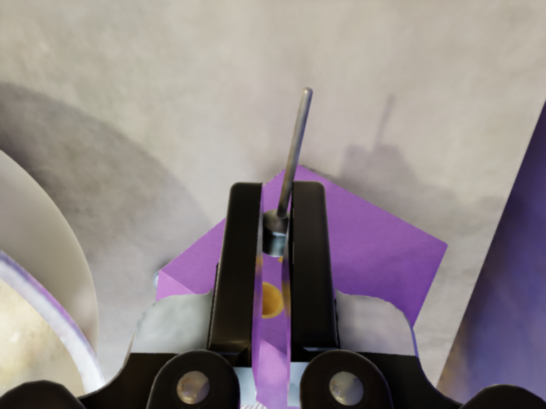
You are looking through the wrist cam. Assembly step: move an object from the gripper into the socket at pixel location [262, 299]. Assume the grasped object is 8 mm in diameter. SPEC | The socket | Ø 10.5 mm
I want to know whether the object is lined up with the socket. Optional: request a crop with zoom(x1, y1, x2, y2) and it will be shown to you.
zoom(80, 119, 370, 409)
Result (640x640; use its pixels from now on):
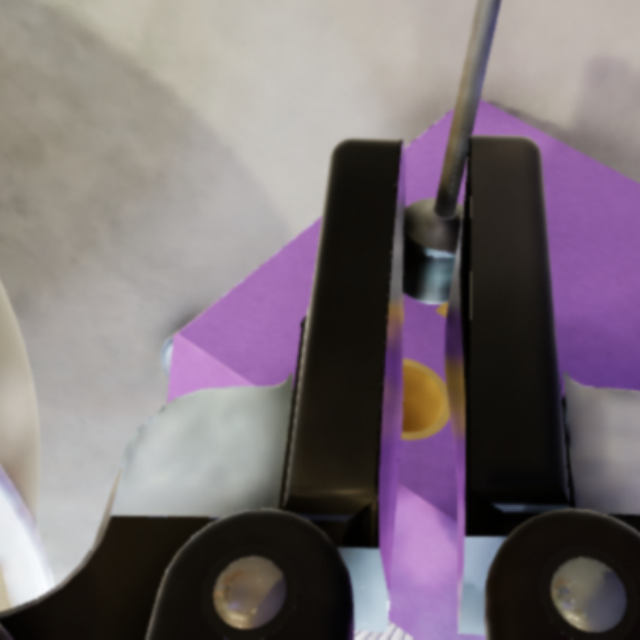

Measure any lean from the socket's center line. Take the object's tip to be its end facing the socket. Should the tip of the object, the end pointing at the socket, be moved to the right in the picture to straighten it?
No

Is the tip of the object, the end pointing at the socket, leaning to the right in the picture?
Yes

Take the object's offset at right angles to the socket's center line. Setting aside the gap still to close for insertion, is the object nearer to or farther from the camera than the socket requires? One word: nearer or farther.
nearer

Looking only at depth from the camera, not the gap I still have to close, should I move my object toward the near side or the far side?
Toward the far side.

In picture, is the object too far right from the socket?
No

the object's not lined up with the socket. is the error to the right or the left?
to the left

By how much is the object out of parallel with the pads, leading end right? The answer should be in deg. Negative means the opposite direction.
-8

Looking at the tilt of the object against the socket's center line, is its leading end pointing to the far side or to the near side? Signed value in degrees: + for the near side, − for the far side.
1
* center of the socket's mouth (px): (402, 397)
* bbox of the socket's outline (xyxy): [361, 364, 443, 432]
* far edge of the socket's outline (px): (412, 367)
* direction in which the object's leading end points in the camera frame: [-0.15, 0.78, 0.60]
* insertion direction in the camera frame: [-0.22, 0.75, 0.62]
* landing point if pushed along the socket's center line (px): (377, 442)
